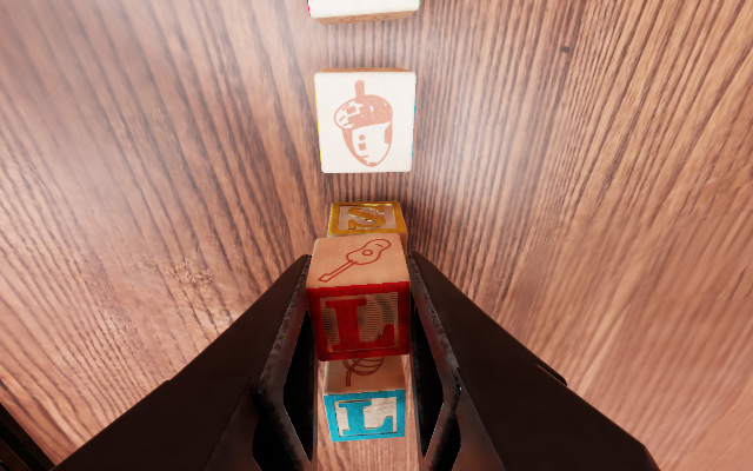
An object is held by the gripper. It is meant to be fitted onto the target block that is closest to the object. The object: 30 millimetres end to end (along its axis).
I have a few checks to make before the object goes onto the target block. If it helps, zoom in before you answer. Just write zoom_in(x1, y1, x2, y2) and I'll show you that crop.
zoom_in(240, 160, 450, 370)
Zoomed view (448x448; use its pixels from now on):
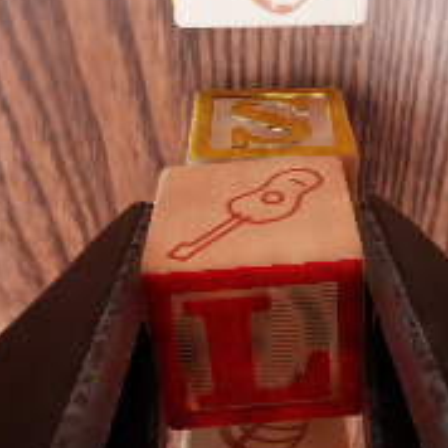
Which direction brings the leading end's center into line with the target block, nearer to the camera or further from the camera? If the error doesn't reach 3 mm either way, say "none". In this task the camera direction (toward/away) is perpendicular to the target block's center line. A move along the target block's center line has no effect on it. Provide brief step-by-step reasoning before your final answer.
Leading end at (256,232), target block at (274,229)
Gap along the axis ≈ 1.9 mm
Pushed straight on, it lands at (256,226)
Its miss has a component of 4.1 px nearer to the camera
Scale that way ≈ 4.61 px/mm
Offset = 4.1 / 4.61 = 0.9 mm
Answer: none
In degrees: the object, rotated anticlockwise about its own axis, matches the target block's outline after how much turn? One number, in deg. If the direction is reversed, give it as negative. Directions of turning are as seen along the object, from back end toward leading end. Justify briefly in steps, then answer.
Across its leading end, its midline runs from (172,238) to (341,226)
Matched to the target block, that would run from (171,235) to (340,229)
So it's rolled about 3° anticlockwise
Answer: -3
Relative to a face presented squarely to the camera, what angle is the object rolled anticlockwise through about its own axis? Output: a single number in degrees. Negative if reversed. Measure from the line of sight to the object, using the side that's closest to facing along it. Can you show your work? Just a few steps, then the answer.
Across its leading end, its midline runs from (172,238) to (341,226)
Square to the camera, that would run from (171,234) to (340,229)
So it's rolled about 3° anticlockwise
Answer: 3
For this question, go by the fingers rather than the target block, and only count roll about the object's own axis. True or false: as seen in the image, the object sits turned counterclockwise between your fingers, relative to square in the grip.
True
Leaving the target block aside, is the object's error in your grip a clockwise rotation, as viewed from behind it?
No
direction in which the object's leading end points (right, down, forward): [-0.06, -0.47, 0.88]
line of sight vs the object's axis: 34°
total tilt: 1°
